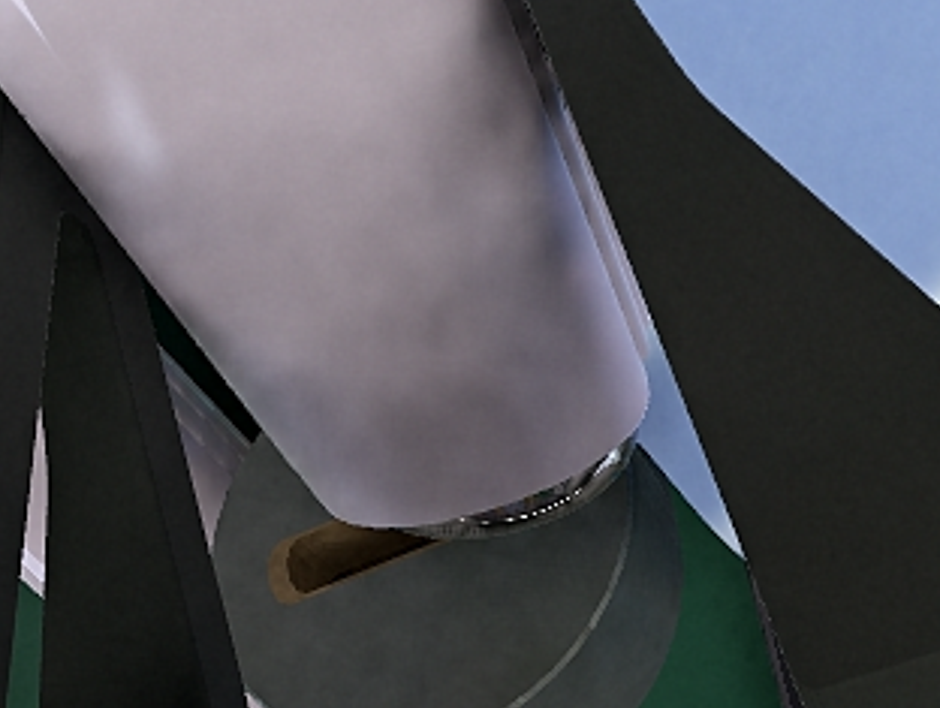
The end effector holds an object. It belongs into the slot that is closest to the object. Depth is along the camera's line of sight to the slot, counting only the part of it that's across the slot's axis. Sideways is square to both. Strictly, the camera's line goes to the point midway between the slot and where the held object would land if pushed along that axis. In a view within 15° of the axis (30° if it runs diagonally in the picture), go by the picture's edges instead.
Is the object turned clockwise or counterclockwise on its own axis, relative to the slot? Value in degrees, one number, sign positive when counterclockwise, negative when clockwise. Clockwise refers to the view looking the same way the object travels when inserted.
-1

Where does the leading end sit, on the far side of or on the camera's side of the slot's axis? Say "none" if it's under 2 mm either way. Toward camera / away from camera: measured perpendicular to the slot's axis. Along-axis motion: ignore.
camera's side

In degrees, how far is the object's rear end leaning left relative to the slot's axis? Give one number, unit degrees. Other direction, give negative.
-5

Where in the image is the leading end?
(534, 518)

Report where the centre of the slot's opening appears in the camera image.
(414, 521)

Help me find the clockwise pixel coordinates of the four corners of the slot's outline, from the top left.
(283, 544), (533, 443), (548, 497), (292, 599)

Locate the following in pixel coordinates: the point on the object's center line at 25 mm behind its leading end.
(474, 412)

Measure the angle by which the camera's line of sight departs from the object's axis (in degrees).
29

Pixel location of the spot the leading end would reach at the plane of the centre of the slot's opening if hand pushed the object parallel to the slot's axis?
(559, 549)
